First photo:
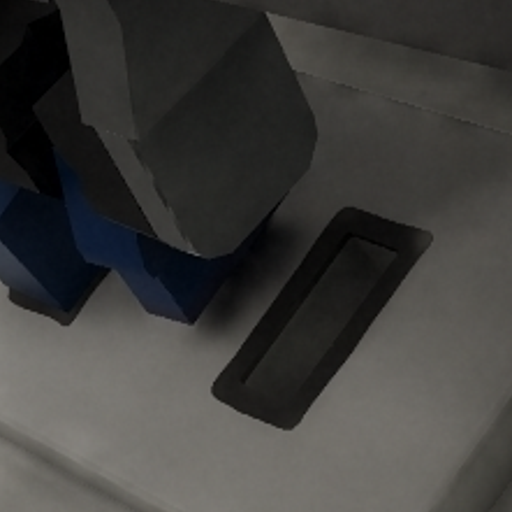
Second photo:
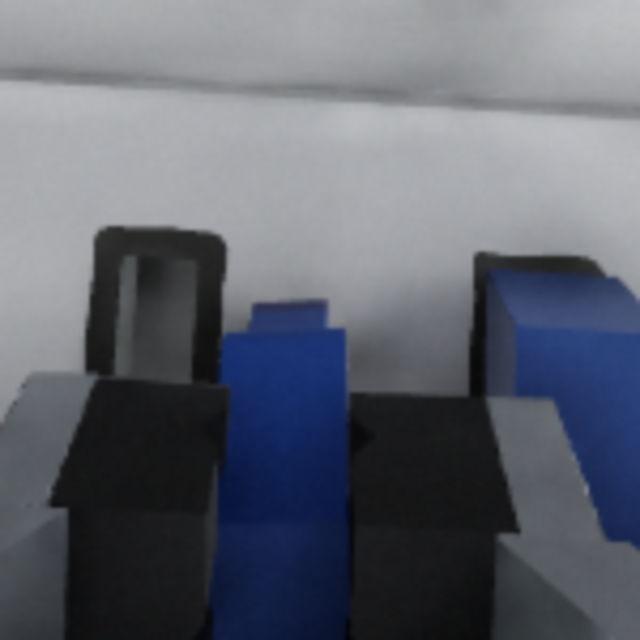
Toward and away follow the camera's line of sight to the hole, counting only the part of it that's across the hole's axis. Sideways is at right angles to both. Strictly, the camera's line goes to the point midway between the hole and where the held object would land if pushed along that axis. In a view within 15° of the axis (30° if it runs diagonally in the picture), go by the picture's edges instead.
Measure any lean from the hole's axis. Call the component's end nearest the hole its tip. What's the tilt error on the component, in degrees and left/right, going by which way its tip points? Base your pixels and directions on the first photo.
5° left
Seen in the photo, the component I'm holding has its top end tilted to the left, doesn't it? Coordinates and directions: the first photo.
No
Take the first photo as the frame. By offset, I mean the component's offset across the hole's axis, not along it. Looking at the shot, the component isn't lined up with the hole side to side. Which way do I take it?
Right
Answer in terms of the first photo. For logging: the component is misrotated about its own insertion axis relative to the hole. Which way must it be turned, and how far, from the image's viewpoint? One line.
clockwise 6 degrees
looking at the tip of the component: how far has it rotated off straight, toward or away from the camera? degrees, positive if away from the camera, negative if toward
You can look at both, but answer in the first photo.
-2°
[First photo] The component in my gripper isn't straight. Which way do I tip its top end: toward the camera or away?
Toward the camera.
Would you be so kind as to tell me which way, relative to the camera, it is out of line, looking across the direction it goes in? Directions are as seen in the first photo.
Away from the camera
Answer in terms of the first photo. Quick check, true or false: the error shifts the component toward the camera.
False
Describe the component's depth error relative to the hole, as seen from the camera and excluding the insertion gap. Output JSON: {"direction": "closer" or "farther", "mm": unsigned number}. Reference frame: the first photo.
{"direction": "farther", "mm": 13}
